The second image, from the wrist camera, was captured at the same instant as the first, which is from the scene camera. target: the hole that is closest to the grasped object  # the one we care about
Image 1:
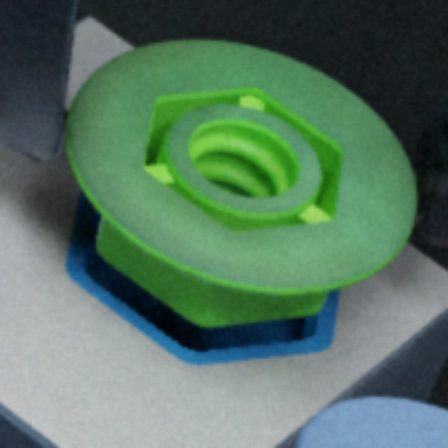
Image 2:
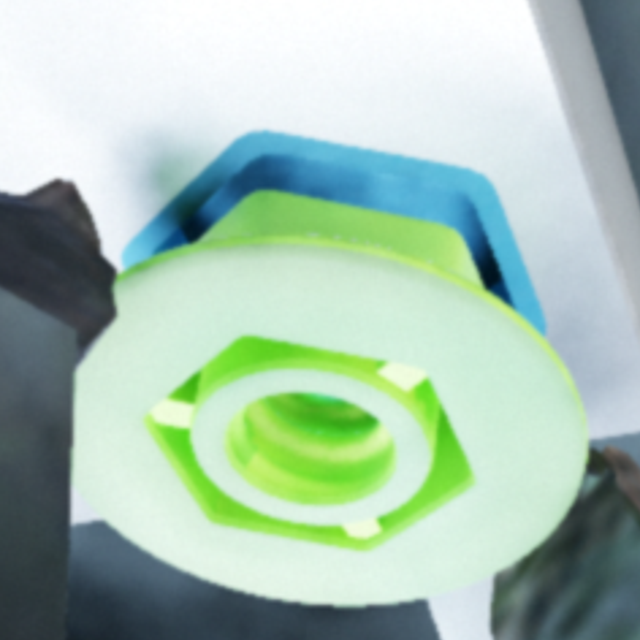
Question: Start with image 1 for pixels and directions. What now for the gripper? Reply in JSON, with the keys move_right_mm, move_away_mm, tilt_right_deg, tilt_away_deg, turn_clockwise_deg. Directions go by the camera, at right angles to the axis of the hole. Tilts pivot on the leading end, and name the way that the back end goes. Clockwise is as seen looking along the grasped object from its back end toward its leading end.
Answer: {"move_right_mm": -0.1, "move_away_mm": 0.2, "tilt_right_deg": 1, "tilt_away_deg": 0, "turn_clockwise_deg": 0}
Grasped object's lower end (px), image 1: [214, 241]
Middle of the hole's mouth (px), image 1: [206, 259]
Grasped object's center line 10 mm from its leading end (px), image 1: [239, 171]
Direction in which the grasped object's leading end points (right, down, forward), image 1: [-0.21, 0.73, 0.65]
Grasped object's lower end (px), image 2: [330, 325]
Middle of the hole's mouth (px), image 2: [335, 295]
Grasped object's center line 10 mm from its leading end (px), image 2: [313, 429]
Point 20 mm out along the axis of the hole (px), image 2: [305, 513]
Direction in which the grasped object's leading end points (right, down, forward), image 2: [0.10, -0.68, 0.73]
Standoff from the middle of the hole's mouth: 2.9 mm
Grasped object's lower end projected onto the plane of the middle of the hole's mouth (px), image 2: [334, 298]
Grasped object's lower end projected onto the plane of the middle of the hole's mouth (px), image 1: [207, 261]
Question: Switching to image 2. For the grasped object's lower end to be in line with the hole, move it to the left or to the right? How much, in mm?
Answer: Right, 0.1 mm
